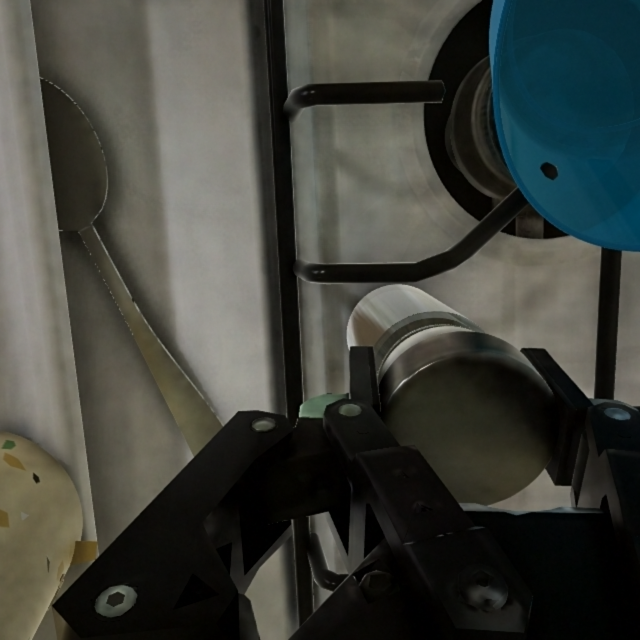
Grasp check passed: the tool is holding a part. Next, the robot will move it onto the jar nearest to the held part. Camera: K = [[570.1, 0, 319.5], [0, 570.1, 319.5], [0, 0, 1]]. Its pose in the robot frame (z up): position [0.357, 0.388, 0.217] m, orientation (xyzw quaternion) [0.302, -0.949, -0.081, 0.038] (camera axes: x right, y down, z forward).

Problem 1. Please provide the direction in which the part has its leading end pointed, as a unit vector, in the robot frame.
[0.07, -0.17, -0.98]
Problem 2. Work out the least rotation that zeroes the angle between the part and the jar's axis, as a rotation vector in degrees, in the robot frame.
[10, 4, 0]
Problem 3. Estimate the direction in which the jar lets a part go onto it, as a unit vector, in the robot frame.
[0.00, 0.00, -1.00]
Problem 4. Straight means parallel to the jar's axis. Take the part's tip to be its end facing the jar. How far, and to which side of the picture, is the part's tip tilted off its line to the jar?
2° to the right
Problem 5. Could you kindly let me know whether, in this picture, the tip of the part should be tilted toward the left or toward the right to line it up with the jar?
The tip should be tilted toward the left.
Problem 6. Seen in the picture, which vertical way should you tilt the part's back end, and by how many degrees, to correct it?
Up, 10°
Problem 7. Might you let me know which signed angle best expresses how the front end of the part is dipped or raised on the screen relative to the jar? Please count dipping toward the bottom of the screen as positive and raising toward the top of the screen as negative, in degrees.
-10°
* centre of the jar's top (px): (449, 400)
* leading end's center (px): (456, 407)
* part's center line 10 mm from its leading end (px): (465, 427)
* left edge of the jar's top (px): (377, 400)
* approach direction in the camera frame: [-0.02, -0.18, 0.98]
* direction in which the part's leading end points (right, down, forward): [0.02, -0.35, 0.94]
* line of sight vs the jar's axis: 23°
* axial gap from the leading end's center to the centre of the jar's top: 6.3 mm
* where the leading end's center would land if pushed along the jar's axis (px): (450, 399)
